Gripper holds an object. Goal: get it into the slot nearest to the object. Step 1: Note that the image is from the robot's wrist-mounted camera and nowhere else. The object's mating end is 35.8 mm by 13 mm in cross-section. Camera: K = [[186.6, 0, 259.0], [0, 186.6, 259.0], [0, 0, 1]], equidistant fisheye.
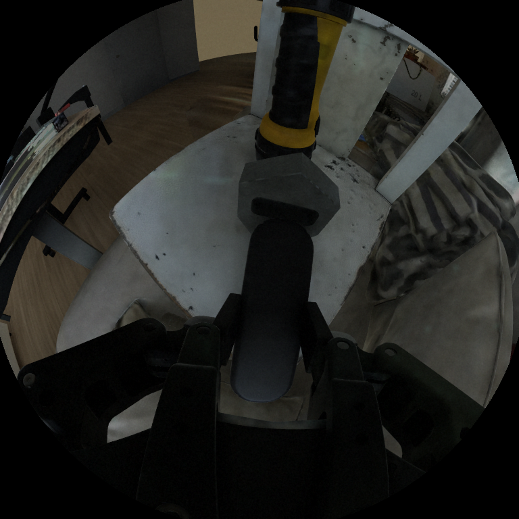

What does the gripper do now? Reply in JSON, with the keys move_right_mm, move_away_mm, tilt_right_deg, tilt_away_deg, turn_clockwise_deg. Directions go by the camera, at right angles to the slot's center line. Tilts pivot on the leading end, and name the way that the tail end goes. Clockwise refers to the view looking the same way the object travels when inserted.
{"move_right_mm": -0.6, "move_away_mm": -6.4, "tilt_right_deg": 0, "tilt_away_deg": -13, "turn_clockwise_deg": -3}
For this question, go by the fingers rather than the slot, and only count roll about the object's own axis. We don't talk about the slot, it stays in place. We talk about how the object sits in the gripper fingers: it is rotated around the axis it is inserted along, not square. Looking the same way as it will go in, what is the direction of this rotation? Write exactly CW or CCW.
CW
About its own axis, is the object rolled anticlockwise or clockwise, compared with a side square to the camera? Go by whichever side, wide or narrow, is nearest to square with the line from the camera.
Clockwise
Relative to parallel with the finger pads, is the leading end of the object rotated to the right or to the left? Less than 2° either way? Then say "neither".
neither
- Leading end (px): [284, 221]
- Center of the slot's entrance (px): [284, 212]
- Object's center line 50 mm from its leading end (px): [273, 304]
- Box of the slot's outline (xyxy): [250, 195, 322, 227]
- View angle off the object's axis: 69°
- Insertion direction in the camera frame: [0.16, -0.92, 0.36]
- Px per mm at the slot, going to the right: 1.7
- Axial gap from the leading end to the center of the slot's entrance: 2 mm
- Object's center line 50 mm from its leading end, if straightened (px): [273, 303]
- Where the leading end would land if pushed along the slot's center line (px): [284, 218]
